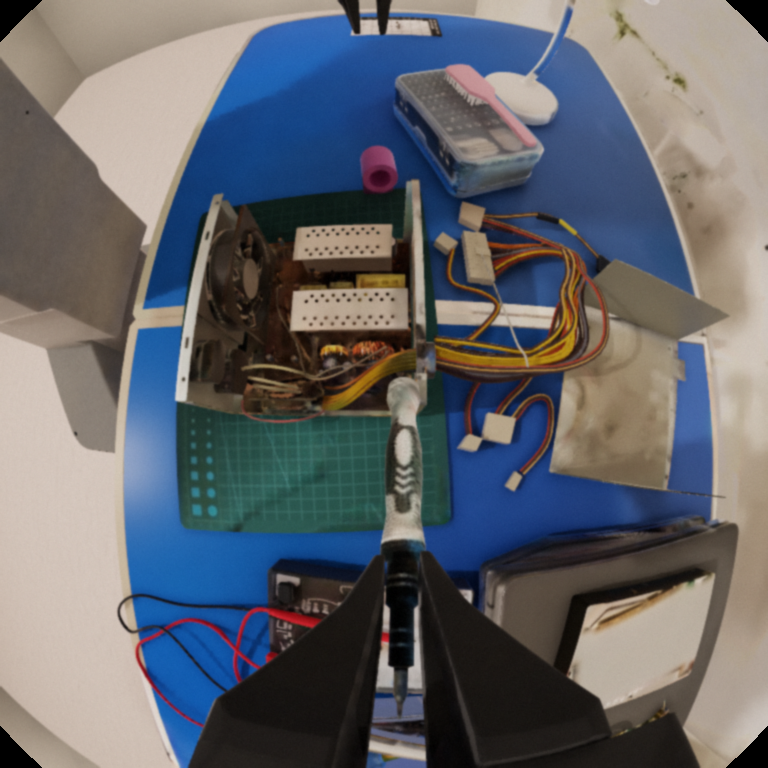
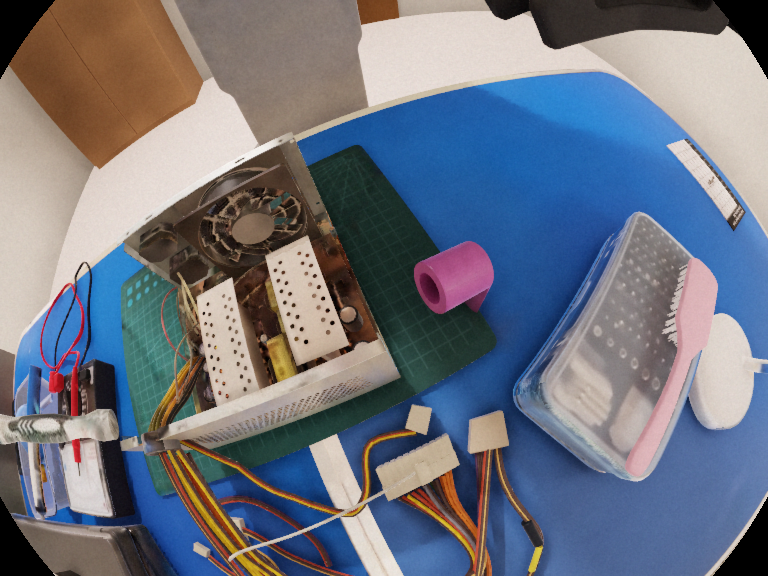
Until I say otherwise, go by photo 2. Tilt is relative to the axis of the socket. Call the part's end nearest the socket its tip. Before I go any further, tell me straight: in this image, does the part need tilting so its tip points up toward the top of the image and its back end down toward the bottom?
Yes

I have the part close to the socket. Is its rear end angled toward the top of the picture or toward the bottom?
Top

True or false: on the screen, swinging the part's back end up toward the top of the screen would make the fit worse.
True

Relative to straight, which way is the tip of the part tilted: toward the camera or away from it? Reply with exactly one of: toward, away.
away

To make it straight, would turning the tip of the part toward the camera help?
Yes

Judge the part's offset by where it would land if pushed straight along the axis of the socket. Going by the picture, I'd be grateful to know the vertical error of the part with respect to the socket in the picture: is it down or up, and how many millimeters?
Up, 4.5 mm
